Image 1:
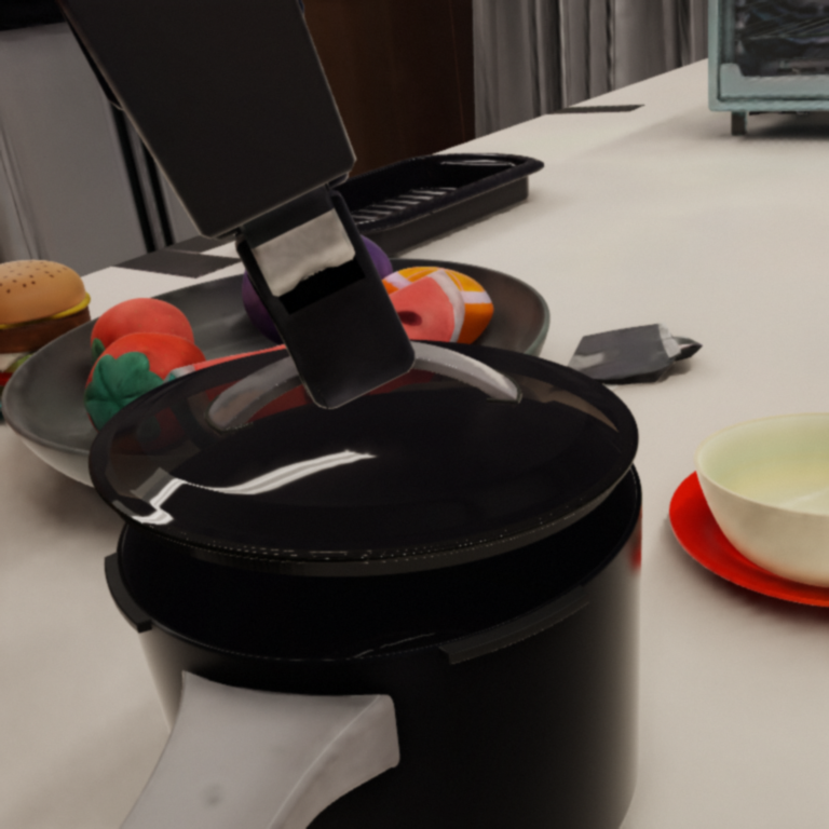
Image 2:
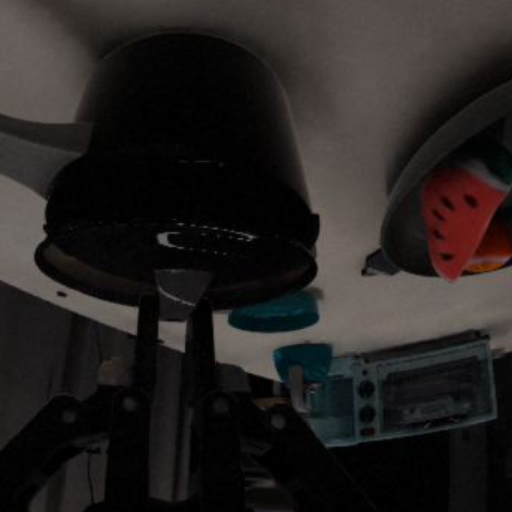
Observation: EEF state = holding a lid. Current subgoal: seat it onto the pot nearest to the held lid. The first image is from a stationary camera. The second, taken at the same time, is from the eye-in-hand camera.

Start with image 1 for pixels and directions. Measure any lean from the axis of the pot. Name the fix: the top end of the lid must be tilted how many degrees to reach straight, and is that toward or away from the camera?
2 degrees toward the camera
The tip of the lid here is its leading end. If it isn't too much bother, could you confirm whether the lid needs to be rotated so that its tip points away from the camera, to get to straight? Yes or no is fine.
Yes
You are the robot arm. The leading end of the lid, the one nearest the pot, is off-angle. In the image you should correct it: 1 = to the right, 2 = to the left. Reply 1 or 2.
1
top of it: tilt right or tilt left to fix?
left
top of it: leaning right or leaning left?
right
